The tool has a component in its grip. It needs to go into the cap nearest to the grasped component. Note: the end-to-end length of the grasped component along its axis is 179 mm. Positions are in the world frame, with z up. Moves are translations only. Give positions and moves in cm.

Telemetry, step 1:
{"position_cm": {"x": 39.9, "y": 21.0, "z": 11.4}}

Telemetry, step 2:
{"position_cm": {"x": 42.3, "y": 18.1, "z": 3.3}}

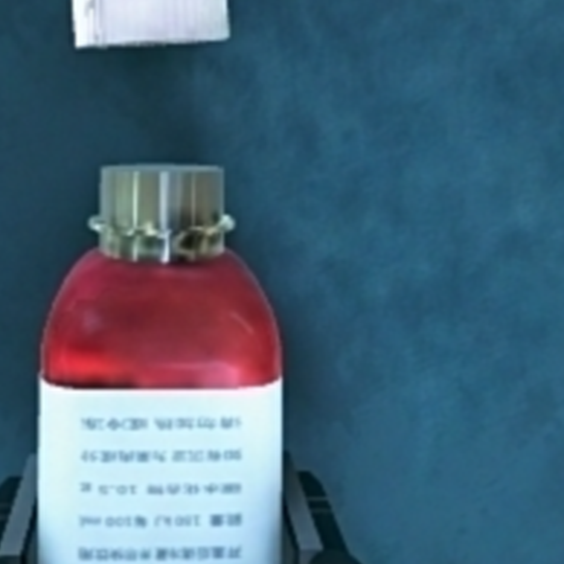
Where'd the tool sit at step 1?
{"x": 39.9, "y": 21.0, "z": 11.4}
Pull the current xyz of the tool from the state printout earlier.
{"x": 42.3, "y": 18.1, "z": 3.3}
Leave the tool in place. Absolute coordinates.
{"x": 42.3, "y": 18.1, "z": 3.3}
